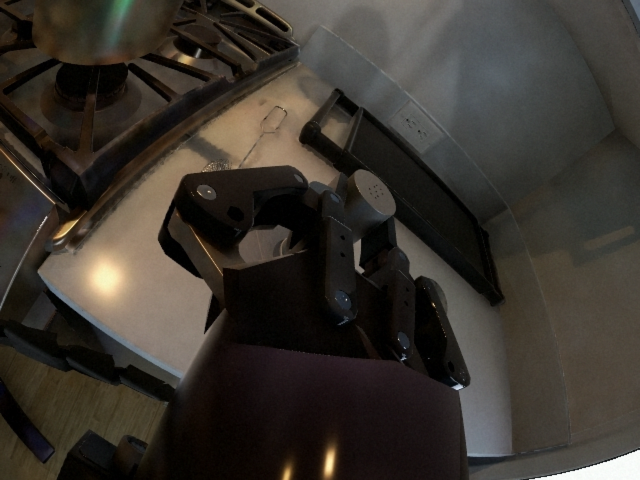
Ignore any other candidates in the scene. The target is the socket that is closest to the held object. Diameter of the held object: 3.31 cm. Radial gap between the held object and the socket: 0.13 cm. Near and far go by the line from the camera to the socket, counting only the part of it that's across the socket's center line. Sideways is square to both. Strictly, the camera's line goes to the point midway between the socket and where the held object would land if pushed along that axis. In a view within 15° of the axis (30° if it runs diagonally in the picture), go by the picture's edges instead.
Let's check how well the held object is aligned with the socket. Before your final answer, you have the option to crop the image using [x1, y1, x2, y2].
[250, 170, 420, 340]
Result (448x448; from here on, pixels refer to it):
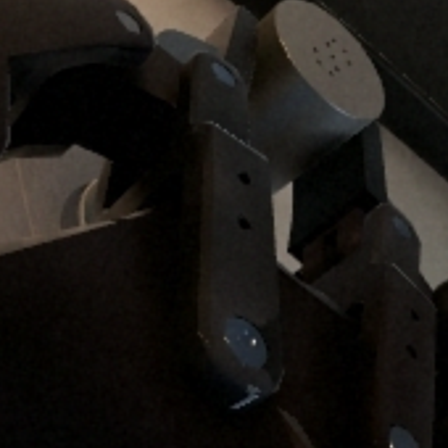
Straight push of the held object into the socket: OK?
No. Move the held object 3.2 mm toward the camera. Then slide it straight in.
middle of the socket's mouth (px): x=117, y=237
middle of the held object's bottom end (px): x=129, y=229
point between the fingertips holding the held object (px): x=281, y=90
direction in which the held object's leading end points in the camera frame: [-0.58, 0.49, 0.65]
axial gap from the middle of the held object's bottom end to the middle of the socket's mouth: 2.6 mm
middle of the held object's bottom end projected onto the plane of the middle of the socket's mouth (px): x=124, y=233
